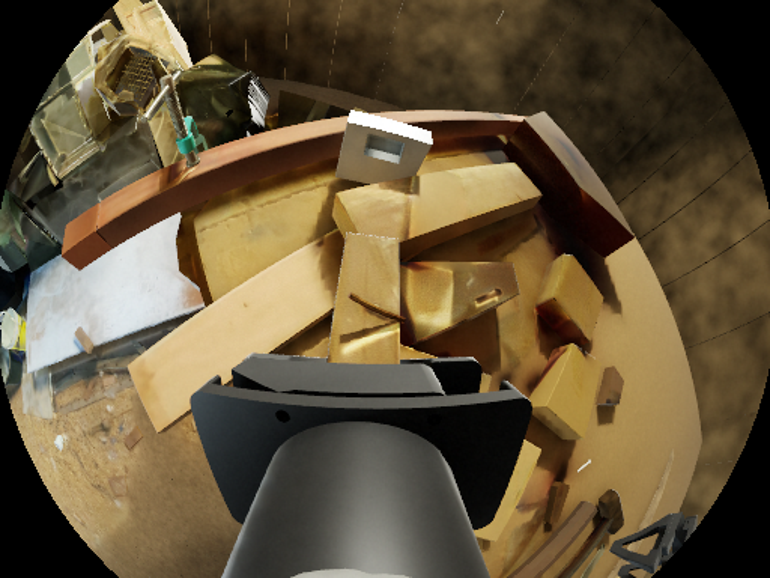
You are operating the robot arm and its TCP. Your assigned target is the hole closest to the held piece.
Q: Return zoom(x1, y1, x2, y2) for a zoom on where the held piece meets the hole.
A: zoom(230, 80, 540, 390)
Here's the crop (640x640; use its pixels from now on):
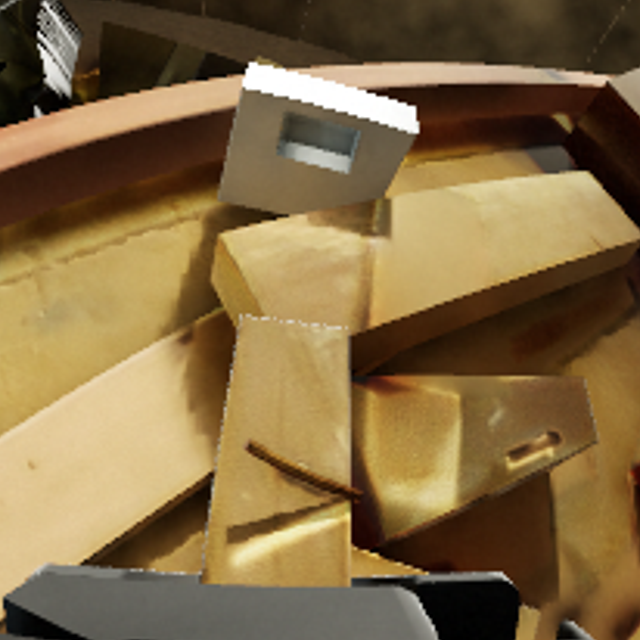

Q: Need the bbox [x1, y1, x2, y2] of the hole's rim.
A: [276, 110, 360, 173]

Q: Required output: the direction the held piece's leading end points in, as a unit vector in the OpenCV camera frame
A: [0.04, -0.80, 0.59]

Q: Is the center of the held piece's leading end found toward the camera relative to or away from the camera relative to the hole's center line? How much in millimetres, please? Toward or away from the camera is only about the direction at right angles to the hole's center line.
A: Can't tell exactly from this view: somewhere between 8.0 mm toward and 2.0 mm away. I'd look again from closer, or from another side.

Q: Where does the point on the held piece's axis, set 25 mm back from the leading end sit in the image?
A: (290, 393)

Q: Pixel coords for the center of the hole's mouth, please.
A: (317, 142)

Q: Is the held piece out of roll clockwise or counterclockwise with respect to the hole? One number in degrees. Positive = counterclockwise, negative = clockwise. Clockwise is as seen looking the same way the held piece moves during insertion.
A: 8.9

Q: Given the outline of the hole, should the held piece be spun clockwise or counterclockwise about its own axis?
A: Clockwise

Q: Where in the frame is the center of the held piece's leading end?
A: (294, 348)

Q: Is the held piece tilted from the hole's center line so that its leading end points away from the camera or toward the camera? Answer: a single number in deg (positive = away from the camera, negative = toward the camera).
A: 12.8

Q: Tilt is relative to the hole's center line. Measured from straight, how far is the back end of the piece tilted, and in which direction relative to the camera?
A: 12.8°, toward the camera

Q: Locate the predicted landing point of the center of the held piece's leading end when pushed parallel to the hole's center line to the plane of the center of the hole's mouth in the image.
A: (318, 142)

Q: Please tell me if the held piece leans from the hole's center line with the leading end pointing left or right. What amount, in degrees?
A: 0.0°
